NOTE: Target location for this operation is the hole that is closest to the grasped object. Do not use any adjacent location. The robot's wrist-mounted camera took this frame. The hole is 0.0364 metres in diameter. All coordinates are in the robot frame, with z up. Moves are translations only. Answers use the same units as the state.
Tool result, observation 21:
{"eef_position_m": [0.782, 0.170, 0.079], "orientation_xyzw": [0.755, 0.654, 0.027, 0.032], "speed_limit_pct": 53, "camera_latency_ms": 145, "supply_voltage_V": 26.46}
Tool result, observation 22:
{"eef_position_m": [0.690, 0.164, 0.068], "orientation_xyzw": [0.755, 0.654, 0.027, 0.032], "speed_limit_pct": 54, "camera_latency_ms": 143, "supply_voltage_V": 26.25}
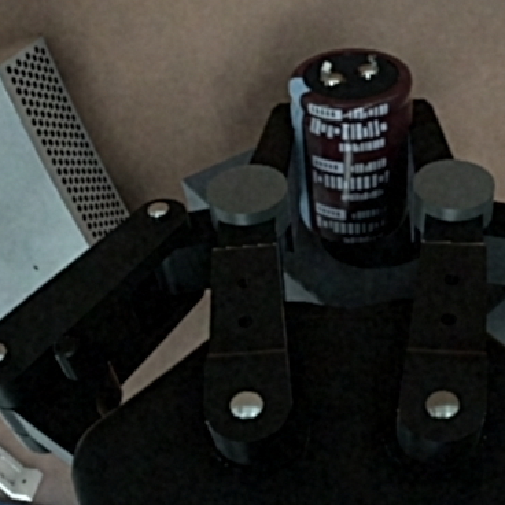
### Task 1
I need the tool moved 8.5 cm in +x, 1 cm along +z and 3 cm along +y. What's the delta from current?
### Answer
[0.085, 0.030, 0.010]
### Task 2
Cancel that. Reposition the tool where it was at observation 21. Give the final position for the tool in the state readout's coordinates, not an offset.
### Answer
[0.782, 0.170, 0.079]
